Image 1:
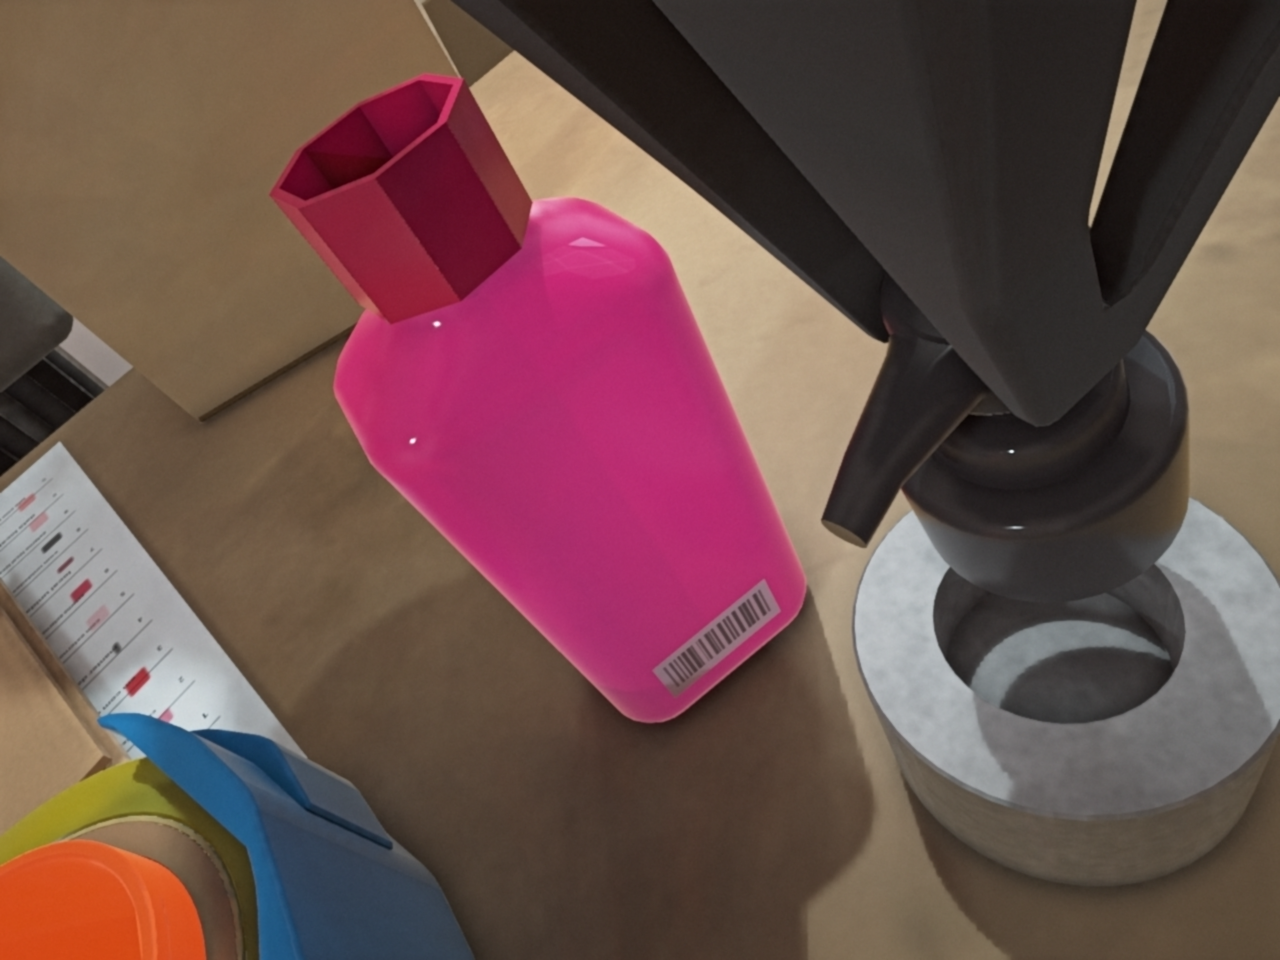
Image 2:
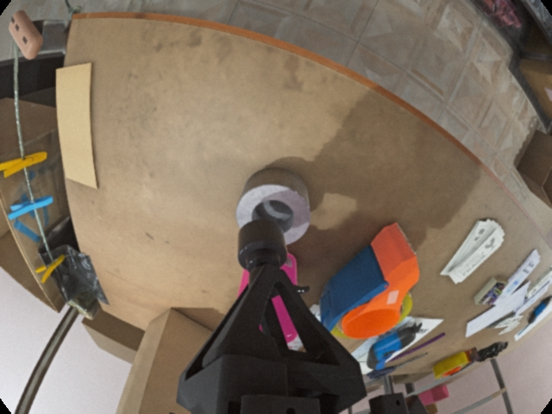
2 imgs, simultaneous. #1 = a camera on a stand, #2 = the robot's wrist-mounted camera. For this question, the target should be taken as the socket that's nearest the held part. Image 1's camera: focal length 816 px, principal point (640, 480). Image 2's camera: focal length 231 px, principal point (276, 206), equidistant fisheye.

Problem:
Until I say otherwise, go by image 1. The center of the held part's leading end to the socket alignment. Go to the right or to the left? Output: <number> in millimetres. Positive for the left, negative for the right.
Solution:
0
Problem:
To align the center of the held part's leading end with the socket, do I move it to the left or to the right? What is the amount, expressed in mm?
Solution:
0 mm
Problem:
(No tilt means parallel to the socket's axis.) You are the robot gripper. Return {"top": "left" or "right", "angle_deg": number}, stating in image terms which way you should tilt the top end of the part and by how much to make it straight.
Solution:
{"top": "right", "angle_deg": 6}
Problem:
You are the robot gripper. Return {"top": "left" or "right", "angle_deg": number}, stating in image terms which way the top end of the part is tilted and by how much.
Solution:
{"top": "left", "angle_deg": 6}
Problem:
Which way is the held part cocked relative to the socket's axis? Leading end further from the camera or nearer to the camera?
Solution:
further
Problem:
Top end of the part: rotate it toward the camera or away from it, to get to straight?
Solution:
Away
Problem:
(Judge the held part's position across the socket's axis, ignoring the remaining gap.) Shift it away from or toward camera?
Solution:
Toward
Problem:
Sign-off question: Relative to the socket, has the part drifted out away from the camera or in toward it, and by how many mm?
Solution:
Out away from the camera, 8 mm
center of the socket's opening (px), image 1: (1050, 615)
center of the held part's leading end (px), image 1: (1044, 488)
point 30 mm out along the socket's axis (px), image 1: (1045, 507)
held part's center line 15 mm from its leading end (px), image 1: (1029, 436)
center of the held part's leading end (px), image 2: (260, 237)
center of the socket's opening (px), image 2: (272, 218)
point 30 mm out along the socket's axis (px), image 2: (270, 241)
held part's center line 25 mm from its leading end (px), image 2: (263, 262)
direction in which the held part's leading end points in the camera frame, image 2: [-0.11, -0.59, 0.80]
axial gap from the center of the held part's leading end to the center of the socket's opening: 24 mm
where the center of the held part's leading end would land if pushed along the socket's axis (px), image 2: (263, 219)
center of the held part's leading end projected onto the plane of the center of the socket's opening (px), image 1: (1048, 574)
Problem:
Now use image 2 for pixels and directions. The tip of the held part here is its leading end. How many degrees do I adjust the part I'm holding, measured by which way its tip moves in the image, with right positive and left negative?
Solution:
10°
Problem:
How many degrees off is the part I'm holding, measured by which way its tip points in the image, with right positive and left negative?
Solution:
-10°
